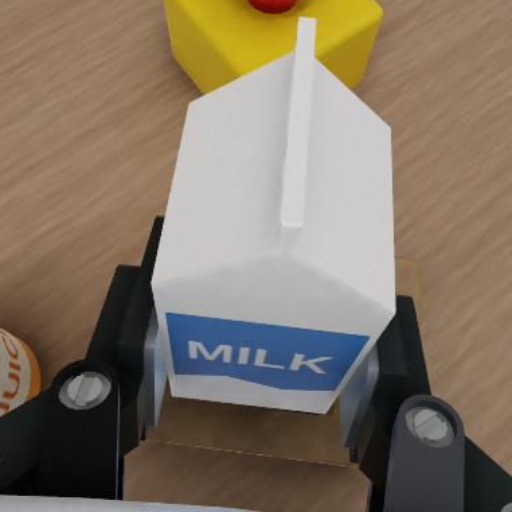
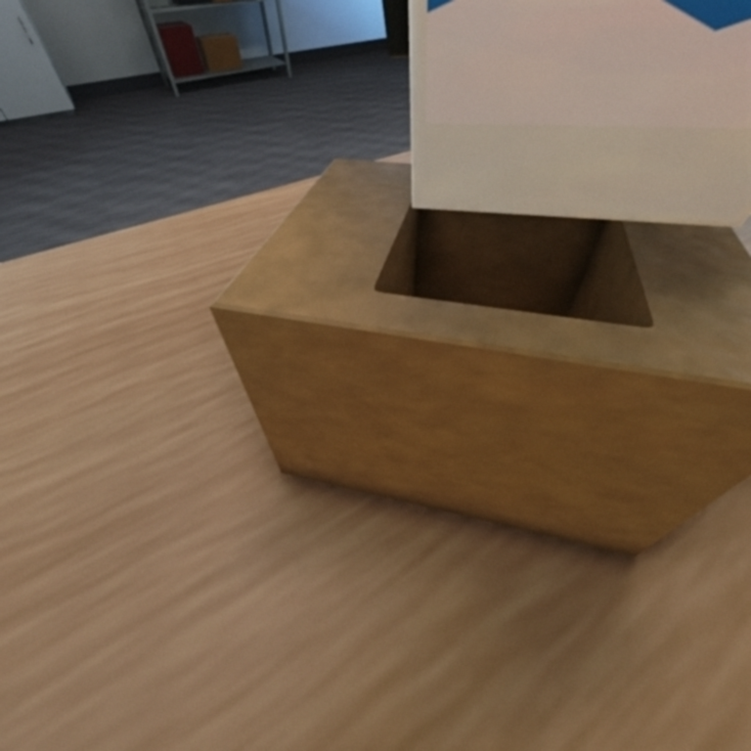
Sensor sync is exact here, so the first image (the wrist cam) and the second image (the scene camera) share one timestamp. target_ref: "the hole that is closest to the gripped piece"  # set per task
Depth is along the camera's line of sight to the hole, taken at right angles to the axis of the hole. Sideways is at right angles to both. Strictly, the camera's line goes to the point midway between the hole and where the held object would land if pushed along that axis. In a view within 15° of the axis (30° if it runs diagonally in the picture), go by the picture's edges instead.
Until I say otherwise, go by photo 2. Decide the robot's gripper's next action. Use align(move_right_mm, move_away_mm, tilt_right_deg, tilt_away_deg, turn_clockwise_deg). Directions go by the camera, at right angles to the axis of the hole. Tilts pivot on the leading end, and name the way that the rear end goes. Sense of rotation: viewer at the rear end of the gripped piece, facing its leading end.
align(-4.2, -3.0, 0, 10, 1)
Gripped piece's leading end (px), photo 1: (256,330)
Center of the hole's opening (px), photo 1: (270,334)
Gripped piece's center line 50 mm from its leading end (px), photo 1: (272,251)
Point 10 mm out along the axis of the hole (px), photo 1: (271,328)
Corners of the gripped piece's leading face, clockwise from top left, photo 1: (195,256), (331,273), (326,415), (170,397)
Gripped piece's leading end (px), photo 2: (561,139)
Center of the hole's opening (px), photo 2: (509,239)
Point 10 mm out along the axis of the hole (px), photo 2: (522,186)
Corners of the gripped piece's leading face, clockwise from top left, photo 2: (448,81), (684,80), (741,230), (410,210)
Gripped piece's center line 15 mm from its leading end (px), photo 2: (595,20)
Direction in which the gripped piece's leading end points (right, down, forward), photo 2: [0.09, 0.54, 0.84]
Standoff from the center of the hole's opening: 16.9 mm
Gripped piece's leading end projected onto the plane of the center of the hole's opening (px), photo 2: (533,235)
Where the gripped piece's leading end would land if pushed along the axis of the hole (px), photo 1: (255,340)
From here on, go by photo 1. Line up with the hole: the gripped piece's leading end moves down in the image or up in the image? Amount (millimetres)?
Up, 2.0 mm
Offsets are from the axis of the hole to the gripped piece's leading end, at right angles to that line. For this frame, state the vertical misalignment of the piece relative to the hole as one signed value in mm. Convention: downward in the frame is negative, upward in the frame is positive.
-2.0 mm
